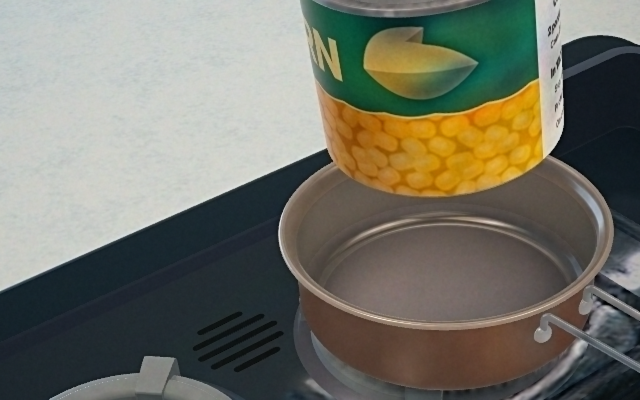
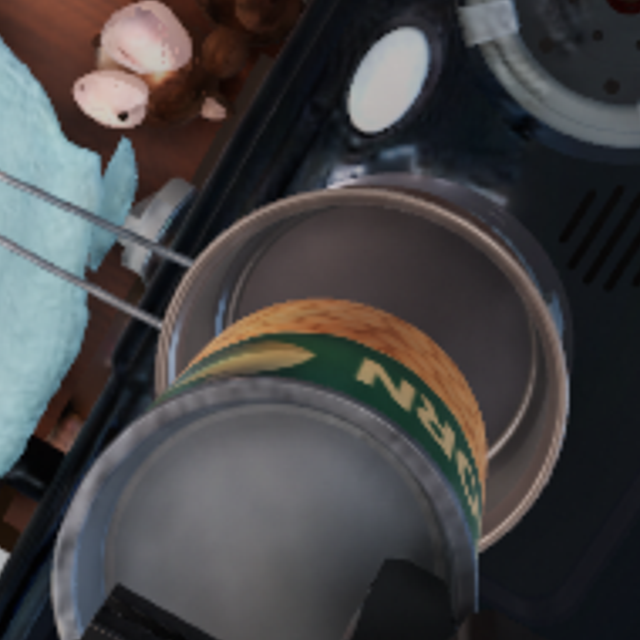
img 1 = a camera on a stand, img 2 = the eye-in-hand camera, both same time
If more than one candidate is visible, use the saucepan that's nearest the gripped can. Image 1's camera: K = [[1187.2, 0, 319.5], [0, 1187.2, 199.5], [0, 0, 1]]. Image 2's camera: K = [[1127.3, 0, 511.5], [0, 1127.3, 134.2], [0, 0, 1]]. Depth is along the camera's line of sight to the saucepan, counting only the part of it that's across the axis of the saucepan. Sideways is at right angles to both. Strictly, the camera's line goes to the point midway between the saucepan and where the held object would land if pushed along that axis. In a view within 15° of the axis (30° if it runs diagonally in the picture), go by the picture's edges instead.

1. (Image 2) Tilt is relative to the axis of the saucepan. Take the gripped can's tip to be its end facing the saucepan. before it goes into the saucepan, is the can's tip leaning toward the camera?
no
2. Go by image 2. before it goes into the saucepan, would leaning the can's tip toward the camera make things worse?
no
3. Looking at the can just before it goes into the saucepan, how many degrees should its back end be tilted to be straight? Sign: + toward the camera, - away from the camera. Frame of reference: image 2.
-5°
